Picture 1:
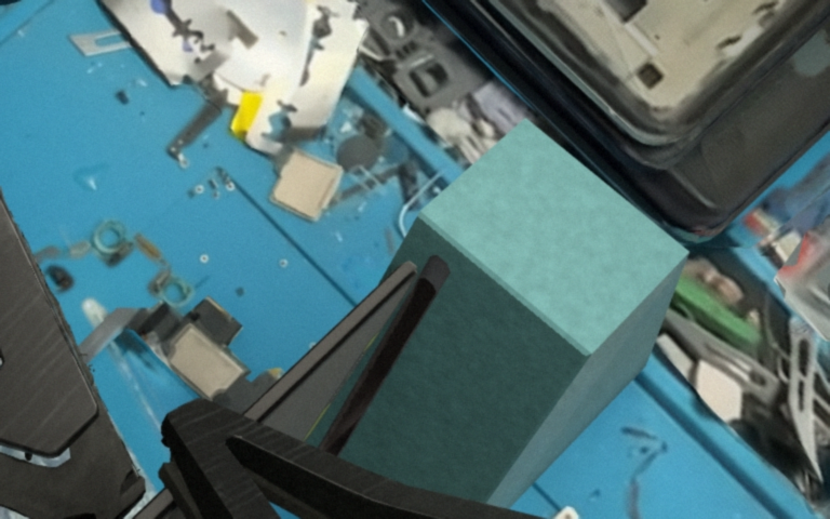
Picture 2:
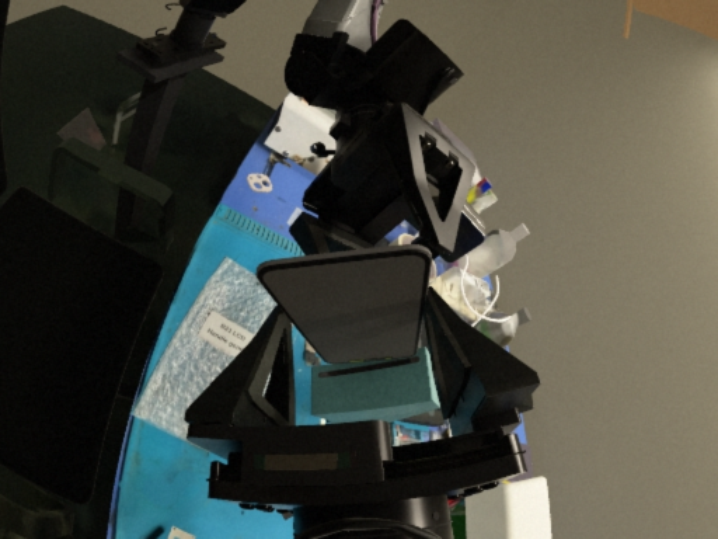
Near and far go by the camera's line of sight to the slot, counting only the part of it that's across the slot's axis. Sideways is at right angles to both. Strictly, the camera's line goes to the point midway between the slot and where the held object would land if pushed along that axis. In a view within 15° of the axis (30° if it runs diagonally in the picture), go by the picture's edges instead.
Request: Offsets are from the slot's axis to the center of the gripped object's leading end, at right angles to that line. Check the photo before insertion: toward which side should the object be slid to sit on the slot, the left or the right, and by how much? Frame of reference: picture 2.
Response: The left, 7 mm
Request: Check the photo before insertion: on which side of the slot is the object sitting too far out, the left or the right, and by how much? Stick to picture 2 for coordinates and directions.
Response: The right, 7 mm
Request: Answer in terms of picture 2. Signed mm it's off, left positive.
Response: -7 mm
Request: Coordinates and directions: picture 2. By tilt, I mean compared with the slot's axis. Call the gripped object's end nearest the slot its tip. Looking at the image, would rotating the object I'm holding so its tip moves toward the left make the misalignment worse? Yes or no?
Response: Yes
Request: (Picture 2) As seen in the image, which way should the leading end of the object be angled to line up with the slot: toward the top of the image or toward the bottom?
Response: bottom
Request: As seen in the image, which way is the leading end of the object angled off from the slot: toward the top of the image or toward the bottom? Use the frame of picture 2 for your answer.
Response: top
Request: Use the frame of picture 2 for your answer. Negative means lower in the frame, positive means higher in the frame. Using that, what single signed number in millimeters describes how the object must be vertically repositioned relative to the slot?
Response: -4 mm
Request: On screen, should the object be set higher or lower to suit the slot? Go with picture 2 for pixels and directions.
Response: lower
